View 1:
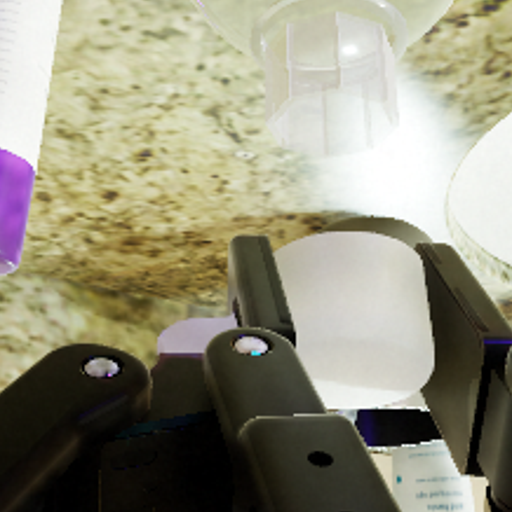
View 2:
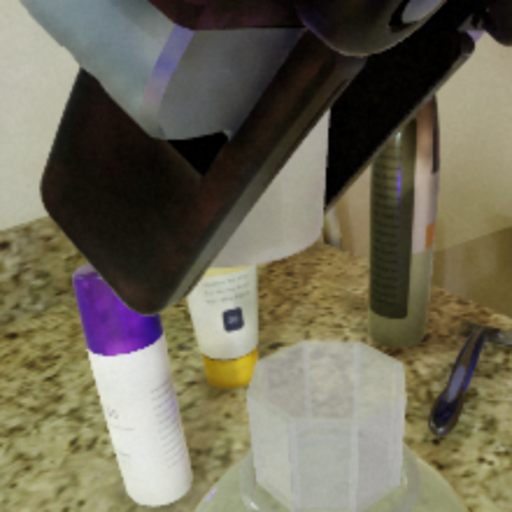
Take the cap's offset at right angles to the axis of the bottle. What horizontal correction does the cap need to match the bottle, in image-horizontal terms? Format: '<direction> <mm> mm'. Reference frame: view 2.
right 13.4 mm
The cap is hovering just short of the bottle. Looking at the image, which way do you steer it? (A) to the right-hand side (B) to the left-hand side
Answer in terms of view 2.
A
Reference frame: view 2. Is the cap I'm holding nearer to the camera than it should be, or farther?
It's farther than it should be.
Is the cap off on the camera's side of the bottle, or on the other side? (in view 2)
the other side
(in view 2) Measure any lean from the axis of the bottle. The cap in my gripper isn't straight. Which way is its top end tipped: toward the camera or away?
Toward the camera.
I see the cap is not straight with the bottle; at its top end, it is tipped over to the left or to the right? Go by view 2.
It is tipped to the right.
